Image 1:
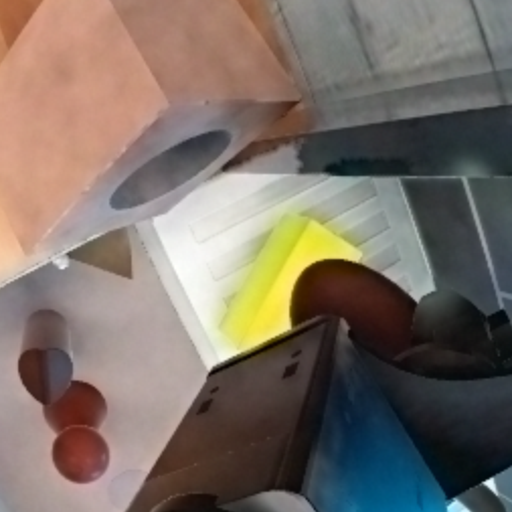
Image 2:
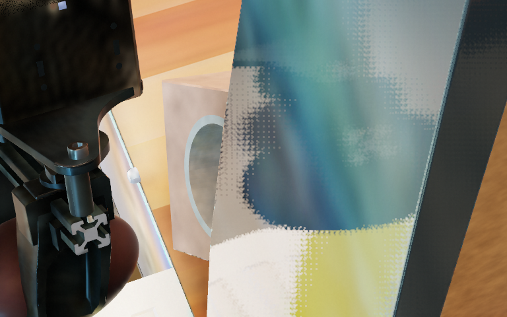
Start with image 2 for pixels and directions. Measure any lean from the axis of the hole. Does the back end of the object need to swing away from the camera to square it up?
No
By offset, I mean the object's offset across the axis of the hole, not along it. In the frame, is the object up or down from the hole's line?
It's down from the line in the frame.
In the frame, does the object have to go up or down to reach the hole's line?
It has to go up in the frame.
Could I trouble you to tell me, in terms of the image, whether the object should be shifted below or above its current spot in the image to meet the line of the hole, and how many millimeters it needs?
Above, 13.2 mm
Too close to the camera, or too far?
Too close.
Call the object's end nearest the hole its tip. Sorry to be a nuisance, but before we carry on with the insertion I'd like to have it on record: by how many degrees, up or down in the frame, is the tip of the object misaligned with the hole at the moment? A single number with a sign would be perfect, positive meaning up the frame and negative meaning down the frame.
+10°
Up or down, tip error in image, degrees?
Up 10°
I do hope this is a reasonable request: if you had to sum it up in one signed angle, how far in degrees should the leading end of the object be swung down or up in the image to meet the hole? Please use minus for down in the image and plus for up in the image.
-10°
